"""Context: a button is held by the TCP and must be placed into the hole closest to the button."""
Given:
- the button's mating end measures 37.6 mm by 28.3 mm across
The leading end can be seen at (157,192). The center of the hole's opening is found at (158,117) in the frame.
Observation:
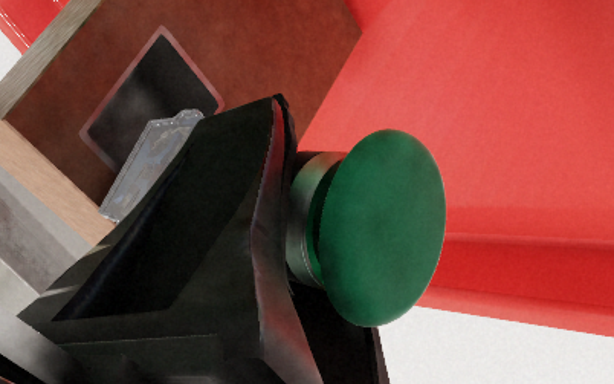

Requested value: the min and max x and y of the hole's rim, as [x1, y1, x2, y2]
[85, 31, 220, 203]

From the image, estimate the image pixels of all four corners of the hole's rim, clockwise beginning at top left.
(161,31), (220,104), (154,203), (85,132)

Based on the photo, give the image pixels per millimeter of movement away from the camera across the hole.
2.8

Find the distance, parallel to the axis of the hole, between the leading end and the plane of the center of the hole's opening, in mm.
1.6 mm

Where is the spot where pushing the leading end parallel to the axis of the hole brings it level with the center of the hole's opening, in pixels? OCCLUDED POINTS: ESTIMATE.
(153,191)

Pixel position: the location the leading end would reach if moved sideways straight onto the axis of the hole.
(161,117)

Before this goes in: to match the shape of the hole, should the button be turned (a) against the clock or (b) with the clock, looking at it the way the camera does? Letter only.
b

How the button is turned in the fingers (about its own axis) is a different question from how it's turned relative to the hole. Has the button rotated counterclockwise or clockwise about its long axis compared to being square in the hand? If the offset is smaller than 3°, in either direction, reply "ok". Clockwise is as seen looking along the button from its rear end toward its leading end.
counterclockwise

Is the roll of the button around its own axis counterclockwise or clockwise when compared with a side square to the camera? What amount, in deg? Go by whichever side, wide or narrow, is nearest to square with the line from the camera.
clockwise, 24.4°

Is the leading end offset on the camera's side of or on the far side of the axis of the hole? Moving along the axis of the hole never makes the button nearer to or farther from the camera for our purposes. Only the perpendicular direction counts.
camera's side
